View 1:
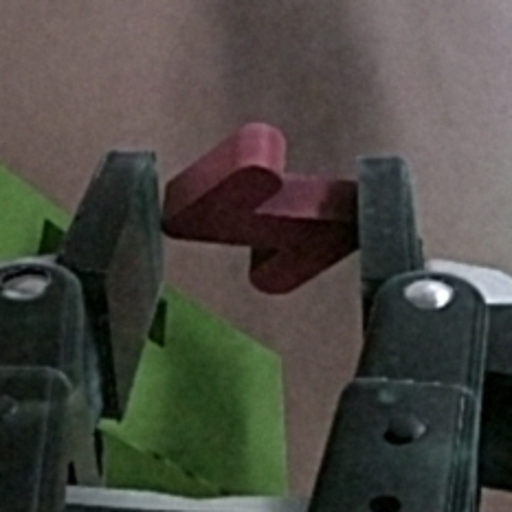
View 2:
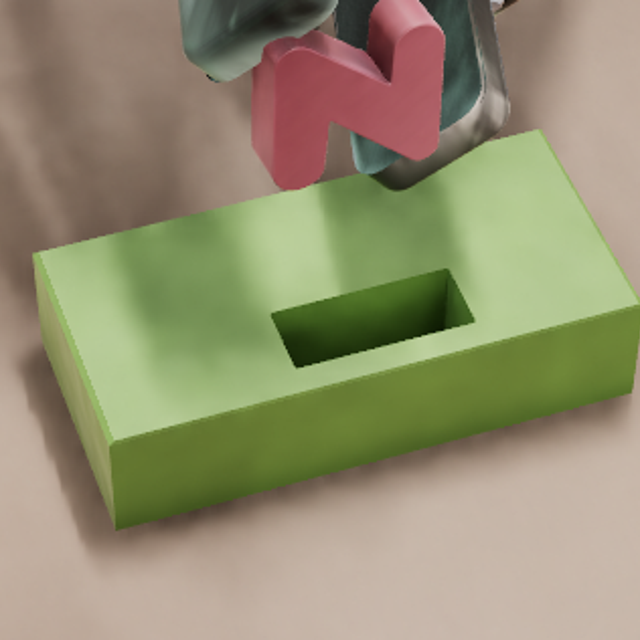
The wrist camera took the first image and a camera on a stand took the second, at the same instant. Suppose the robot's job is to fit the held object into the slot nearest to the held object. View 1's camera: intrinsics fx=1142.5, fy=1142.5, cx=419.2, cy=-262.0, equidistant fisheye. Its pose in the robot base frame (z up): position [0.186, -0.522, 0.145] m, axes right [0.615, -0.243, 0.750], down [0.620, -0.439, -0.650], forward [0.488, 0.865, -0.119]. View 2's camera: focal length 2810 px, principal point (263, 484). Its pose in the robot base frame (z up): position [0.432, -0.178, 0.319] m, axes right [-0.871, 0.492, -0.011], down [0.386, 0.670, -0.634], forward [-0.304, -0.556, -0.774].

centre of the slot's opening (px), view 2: (372, 317)

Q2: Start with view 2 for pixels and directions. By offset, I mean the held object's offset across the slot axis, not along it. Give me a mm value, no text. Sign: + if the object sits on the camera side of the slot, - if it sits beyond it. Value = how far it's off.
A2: -6
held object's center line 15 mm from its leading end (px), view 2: (348, 67)

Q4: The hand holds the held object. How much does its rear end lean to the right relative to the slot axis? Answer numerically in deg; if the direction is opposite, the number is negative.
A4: 1

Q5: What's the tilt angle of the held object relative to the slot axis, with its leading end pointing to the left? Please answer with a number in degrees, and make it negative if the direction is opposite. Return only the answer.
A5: 1
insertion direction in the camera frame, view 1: [-0.75, 0.65, 0.12]
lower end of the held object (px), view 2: (344, 161)
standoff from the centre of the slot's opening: 25 mm
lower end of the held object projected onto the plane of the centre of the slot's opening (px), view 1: (110, 320)

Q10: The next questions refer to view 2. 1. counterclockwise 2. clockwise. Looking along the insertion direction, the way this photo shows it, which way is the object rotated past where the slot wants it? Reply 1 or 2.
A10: 1
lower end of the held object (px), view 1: (217, 246)
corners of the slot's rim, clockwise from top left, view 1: (45, 217), (167, 301), (163, 349), (35, 264)
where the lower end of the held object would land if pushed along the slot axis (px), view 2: (342, 288)
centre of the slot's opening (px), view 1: (104, 284)
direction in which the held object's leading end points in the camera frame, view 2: [-0.02, 0.74, 0.67]
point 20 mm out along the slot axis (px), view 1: (186, 225)

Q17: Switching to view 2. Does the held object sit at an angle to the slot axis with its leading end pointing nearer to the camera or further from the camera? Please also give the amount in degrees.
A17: nearer, 9 degrees

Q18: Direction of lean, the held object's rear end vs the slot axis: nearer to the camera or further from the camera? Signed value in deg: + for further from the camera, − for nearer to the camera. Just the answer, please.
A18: 9
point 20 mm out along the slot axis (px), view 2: (375, 216)
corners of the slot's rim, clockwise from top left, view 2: (269, 313), (448, 267), (476, 322), (295, 369)

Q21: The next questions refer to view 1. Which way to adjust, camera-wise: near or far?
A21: Far.

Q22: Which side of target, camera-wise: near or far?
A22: Near.
